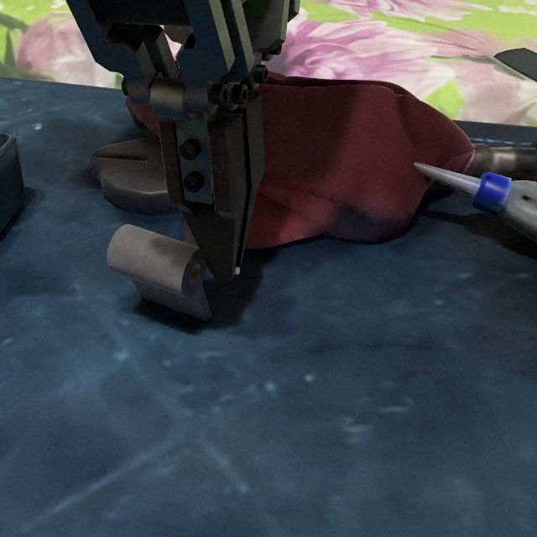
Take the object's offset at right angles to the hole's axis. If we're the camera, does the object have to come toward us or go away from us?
toward us
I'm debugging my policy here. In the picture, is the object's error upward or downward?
Upward
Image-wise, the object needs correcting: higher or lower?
Lower
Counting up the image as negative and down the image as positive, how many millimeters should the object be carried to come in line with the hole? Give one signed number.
+3.4 mm
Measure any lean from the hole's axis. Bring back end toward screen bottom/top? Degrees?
Toward screen bottom, 12°
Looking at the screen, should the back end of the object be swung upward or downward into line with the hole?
downward
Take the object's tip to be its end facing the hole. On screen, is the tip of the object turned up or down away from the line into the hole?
down
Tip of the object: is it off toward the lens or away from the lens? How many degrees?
Away from the lens, 7°
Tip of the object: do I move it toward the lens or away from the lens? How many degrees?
Toward the lens, 7°
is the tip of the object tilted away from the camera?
yes
